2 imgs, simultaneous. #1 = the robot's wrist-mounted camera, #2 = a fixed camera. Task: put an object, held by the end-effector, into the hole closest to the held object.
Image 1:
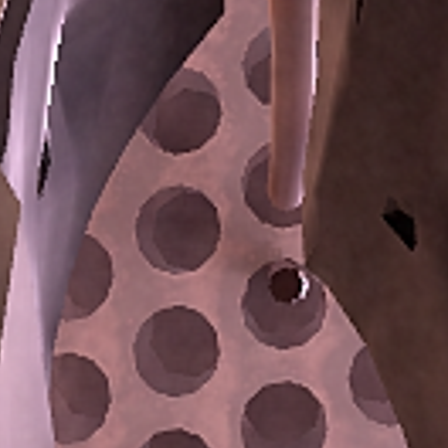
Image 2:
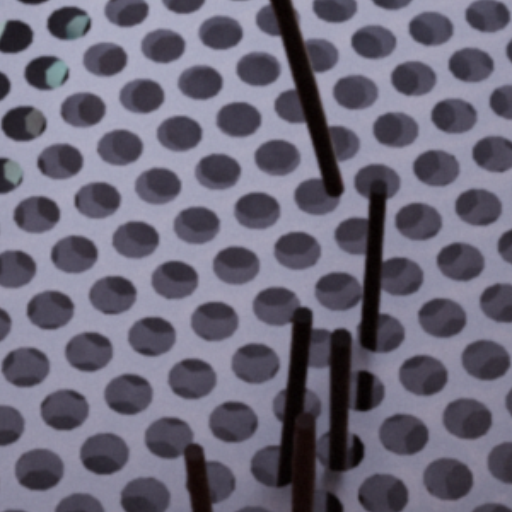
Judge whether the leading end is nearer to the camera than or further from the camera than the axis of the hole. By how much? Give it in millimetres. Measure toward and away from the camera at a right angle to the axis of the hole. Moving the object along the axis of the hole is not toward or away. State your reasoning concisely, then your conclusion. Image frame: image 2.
Leading end at (335, 189), hole at (318, 348)
Gap along the axis ≈ 43.6 mm
Pushed straight in, it lands at (327, 346)
Its miss has a component of 2.5 px further from the camera
Scale that way ≈ 5.04 px/mm
Offset = 2.5 / 5.04 = 0.5 mm
So: Further, 0.5 mm
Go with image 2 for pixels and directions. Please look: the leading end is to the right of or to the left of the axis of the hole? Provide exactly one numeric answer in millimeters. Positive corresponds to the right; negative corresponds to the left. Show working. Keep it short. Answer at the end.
Leading end at (335, 189), hole at (318, 348)
Gap along the axis ≈ 43.6 mm
Pushed straight in, it lands at (327, 346)
Its miss has a component of 9.0 px to the right
Scale that way ≈ 6.05 px/mm
Offset = 9.0 / 6.05 = 1.5 mm
So: 1.5
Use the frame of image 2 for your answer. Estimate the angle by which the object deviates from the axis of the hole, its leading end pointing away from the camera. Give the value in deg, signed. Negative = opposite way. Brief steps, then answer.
Leading end at (335, 189)
30 mm back along its center line: (300, 81)
If it were straight, that would be at (342, 65)
The difference has a component of 15.2 px nearer to the camera
At about 5.44 px/mm, that's 15.2 / 5.44 = 2.8 mm
Its top leans asin(2.8 / 30) = 5° that way, so its leading end points further from the camera
So: 5
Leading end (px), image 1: (286, 192)
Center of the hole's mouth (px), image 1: (284, 183)
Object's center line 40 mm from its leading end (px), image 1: (275, 48)
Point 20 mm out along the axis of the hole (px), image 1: (285, 178)
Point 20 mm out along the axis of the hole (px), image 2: (321, 279)
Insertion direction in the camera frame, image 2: [0.04, 0.56, 0.83]
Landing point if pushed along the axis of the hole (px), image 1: (284, 200)
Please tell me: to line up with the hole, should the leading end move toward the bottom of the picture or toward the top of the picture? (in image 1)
Up
